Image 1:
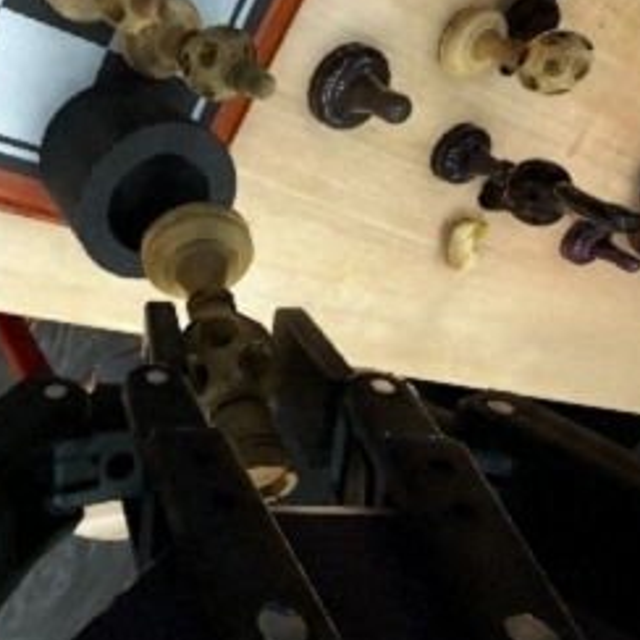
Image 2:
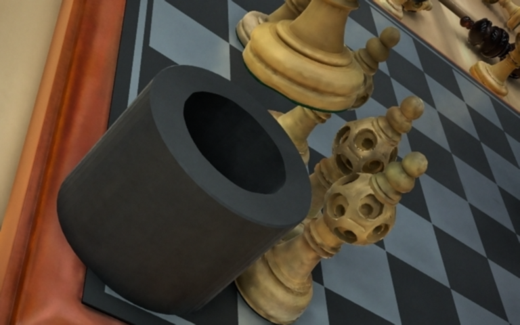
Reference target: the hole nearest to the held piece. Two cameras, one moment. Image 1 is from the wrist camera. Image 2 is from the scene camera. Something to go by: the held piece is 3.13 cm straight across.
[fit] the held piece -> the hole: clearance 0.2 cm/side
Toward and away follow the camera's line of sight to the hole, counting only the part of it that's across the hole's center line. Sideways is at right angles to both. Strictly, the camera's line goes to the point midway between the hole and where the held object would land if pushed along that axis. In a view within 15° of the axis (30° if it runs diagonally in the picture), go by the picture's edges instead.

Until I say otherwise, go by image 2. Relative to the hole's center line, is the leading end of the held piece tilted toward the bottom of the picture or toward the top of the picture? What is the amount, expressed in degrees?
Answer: Down, 19 degrees
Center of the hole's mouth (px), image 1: (159,205)
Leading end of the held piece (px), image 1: (194,241)
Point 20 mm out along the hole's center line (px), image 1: (188,234)
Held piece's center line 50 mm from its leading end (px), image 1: (233,385)
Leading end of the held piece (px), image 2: (297,80)
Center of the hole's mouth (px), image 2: (236,141)
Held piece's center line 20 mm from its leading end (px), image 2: (329,11)
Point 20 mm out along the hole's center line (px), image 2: (284,94)
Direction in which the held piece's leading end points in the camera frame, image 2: [-0.37, 0.81, 0.46]
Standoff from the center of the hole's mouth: 24.9 mm
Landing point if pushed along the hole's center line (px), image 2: (236,140)
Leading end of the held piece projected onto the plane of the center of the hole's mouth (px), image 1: (158,204)

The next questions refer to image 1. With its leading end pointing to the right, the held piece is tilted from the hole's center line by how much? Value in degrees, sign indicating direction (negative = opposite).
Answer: 19

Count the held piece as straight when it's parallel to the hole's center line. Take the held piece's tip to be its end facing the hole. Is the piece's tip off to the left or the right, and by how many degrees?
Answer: The right, 19°
